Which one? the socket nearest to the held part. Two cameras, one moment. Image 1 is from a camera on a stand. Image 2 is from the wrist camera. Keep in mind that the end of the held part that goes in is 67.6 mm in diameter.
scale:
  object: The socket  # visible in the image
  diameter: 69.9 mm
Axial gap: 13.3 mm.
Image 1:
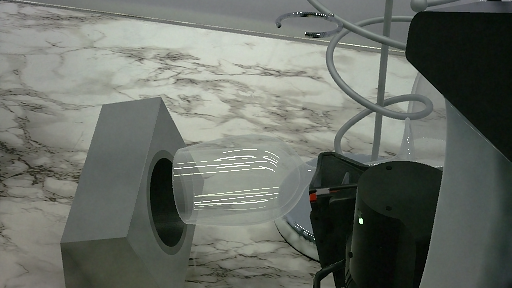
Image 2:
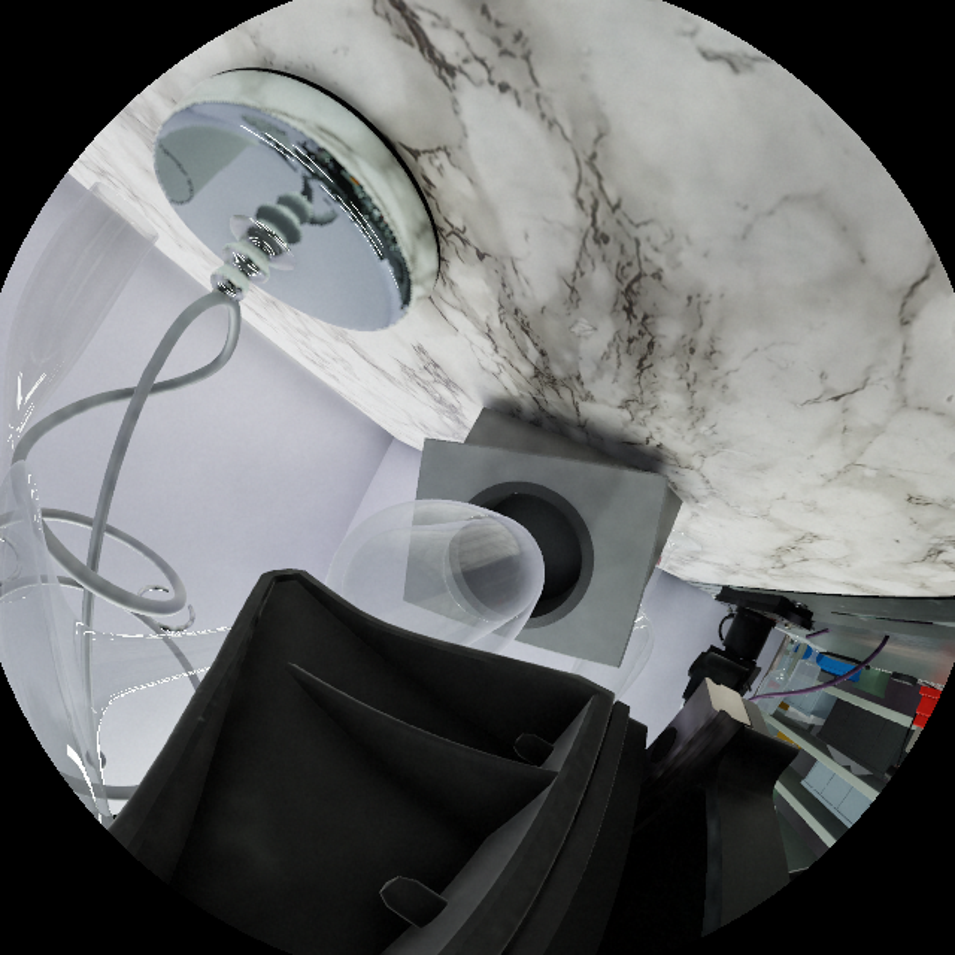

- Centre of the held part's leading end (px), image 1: [183, 186]
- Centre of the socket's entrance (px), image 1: [168, 202]
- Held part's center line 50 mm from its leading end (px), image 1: [245, 180]
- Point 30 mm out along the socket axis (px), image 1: [203, 198]
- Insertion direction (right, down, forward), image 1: [-0.95, 0.11, 0.29]
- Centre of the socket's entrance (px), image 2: [516, 558]
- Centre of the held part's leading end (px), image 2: [489, 570]
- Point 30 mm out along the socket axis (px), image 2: [497, 571]
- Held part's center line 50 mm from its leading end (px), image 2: [437, 588]
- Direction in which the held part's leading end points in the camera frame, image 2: [0.44, 0.09, 0.89]
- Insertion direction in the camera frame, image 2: [0.40, 0.01, 0.92]
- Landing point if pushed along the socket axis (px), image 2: [498, 564]
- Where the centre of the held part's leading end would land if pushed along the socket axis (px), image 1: [167, 187]

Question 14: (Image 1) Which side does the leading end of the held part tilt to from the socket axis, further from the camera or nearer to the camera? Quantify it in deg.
Nearer, 5.5 deg

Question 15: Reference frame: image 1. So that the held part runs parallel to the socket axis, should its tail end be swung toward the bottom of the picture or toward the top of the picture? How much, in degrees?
Up, 0.4 deg

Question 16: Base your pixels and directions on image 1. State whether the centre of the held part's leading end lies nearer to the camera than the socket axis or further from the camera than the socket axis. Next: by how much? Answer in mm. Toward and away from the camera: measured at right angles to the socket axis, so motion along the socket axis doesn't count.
Further, 1.4 mm

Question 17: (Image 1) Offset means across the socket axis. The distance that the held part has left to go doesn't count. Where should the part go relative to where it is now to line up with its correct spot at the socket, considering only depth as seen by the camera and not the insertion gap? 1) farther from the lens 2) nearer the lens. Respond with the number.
2
